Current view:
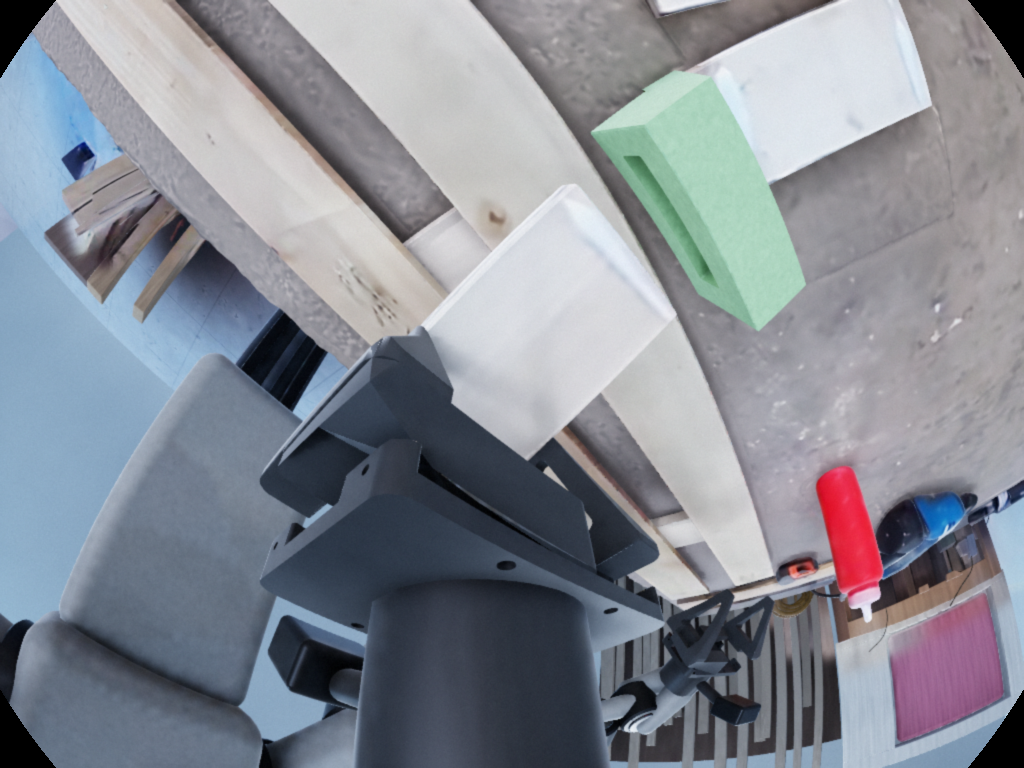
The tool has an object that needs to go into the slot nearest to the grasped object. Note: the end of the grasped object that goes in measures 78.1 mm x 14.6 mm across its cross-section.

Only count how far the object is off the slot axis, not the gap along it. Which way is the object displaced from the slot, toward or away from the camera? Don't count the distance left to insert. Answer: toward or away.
toward

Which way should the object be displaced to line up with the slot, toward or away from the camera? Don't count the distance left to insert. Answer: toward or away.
away

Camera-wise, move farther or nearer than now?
Farther

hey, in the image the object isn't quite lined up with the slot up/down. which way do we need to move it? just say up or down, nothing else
down

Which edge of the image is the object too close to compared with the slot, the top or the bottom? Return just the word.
top

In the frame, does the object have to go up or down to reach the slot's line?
It has to go down in the frame.

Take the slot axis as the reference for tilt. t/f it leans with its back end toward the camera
true

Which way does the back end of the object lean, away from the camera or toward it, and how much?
Toward the camera, 6 degrees.

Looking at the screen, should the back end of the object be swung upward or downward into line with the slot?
upward

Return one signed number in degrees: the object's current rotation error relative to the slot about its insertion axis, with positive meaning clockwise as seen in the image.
-2

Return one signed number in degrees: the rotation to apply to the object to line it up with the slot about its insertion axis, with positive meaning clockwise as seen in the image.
2
